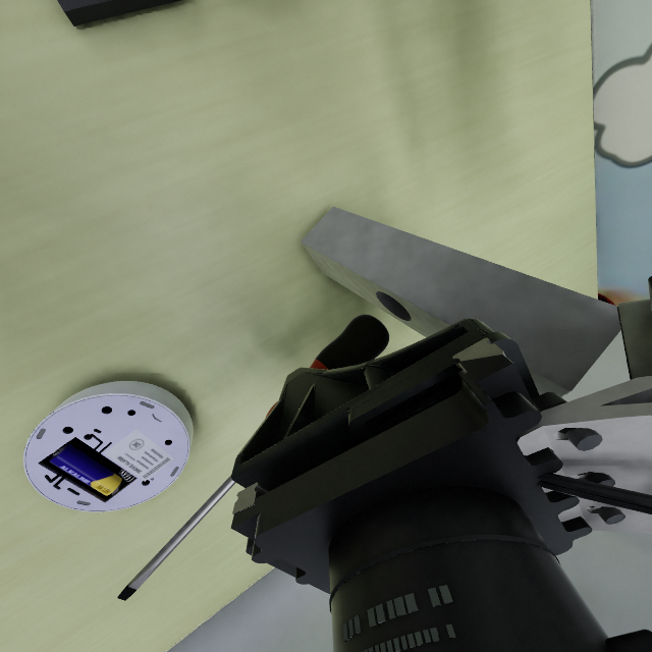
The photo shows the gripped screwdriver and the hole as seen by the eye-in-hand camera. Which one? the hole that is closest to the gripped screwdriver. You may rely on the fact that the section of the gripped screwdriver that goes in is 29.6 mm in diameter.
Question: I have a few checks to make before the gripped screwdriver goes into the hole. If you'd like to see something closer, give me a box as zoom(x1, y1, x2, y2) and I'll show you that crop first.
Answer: zoom(320, 280, 440, 400)
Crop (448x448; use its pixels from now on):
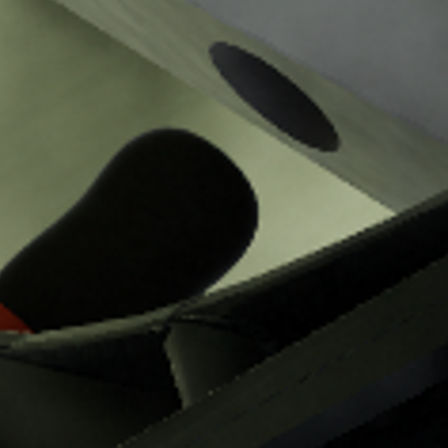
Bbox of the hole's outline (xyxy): [209, 41, 339, 152]
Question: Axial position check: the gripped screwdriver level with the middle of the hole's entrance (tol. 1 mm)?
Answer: No
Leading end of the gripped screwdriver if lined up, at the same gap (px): (215, 162)
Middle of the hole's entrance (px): (272, 97)
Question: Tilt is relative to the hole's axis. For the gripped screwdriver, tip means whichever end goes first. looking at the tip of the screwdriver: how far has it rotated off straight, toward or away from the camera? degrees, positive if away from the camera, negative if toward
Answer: +10°
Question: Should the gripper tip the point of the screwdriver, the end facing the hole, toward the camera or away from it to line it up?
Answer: Toward the camera
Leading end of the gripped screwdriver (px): (216, 163)
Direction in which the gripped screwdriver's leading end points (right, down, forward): [0.69, -0.69, 0.23]
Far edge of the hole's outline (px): (258, 113)
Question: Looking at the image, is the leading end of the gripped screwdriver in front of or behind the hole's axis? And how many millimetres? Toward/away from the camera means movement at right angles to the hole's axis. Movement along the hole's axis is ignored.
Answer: Unclear from this view: somewhere between 6.0 mm in front and 5.0 mm behind. I'd look again from closer, or from another side.
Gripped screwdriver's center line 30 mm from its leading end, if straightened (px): (109, 284)
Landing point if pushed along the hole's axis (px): (273, 99)
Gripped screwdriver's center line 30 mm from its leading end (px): (109, 278)
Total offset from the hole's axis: 0.3 mm
